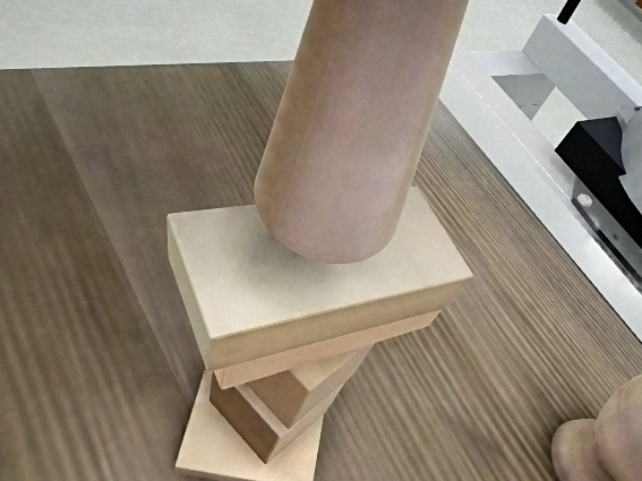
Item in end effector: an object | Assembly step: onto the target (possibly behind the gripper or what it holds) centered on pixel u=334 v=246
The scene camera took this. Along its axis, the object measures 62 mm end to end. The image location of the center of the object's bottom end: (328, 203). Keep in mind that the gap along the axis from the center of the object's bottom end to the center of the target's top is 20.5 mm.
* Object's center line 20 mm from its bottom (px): (348, 104)
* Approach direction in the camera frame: [-0.30, 0.50, 0.81]
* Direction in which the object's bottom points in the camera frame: [-0.18, 0.37, 0.91]
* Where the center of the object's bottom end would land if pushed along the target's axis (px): (302, 277)
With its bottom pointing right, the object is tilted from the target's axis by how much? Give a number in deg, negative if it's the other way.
4.5
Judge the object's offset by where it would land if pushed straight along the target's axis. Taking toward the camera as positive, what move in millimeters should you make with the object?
-11 mm
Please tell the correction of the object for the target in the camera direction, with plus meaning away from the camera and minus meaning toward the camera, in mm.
+11 mm
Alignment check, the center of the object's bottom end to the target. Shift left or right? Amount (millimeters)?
4 mm right
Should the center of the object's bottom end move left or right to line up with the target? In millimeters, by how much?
4 mm right
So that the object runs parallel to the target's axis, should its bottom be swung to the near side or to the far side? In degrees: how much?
10.9° to the near side
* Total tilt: 11.8°
